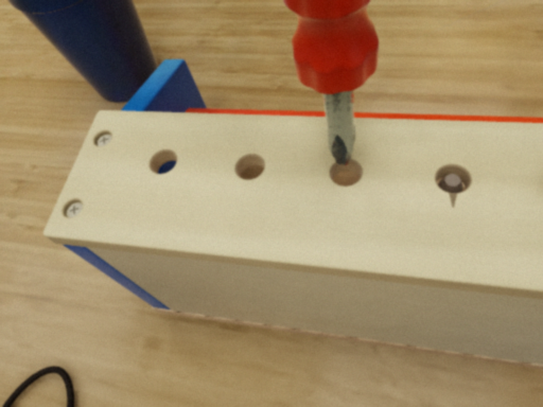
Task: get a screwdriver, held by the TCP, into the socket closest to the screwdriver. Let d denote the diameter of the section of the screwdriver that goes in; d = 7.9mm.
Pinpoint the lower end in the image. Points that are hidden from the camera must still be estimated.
(343, 161)
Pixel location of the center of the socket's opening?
(345, 172)
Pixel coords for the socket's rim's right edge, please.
(361, 171)
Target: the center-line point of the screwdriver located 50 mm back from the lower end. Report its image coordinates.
(336, 68)
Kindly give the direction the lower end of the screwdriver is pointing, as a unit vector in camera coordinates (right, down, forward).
[0.18, 0.49, 0.85]
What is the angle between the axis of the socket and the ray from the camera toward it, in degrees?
33°
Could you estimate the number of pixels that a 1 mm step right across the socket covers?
2.5
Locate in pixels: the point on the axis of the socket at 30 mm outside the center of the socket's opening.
(342, 125)
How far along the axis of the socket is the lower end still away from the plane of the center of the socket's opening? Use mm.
1.1 mm
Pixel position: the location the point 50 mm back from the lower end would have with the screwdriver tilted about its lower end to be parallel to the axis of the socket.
(336, 70)
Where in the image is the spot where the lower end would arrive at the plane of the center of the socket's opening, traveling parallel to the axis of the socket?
(343, 162)
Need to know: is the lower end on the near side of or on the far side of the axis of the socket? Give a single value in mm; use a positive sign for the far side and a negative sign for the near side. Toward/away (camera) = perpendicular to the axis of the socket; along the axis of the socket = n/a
+4.6
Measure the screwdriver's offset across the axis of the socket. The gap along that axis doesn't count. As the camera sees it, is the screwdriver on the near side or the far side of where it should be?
the far side
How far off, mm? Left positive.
0.8 mm
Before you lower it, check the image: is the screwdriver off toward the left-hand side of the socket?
Yes
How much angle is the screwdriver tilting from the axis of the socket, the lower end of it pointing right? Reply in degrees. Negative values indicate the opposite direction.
0
